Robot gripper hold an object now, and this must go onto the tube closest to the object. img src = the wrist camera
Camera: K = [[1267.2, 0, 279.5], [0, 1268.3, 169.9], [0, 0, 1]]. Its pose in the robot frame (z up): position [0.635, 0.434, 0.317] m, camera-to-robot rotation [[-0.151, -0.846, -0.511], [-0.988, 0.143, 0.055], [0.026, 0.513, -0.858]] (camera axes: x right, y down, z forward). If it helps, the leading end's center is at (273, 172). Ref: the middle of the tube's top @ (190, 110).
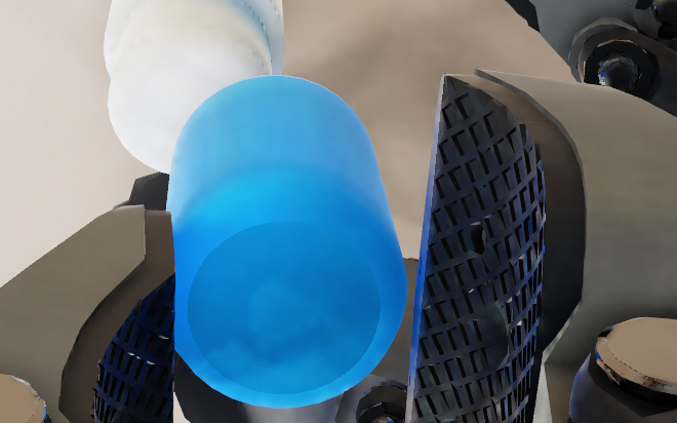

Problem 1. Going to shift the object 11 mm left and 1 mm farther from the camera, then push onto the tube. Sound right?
Not yet. Tilt the object's back end 9.9° farther from the camera, pivoting on its leading end. Then make that move, and slide it straight on.
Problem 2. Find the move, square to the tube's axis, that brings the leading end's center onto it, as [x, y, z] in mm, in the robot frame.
[1.4, 10.4, 0.0]
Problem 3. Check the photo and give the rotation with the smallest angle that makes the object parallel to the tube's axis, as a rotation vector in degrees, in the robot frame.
[-2, -10, 0]
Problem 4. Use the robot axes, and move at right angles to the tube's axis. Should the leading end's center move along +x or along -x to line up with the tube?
+x
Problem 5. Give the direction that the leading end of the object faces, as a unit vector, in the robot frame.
[-0.17, 0.03, -0.99]
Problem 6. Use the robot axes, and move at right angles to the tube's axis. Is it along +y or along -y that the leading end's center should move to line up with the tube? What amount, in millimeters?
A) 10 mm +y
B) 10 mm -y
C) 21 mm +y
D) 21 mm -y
A
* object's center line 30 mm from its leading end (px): (281, 281)
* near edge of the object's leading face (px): (276, 73)
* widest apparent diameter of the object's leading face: 205 px
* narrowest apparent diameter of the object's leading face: 190 px
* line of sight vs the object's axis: 21.1°
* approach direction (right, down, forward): [-0.03, -0.51, 0.86]
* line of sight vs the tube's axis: 28.2°
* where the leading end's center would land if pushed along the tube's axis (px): (270, 107)
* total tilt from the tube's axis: 9.9°
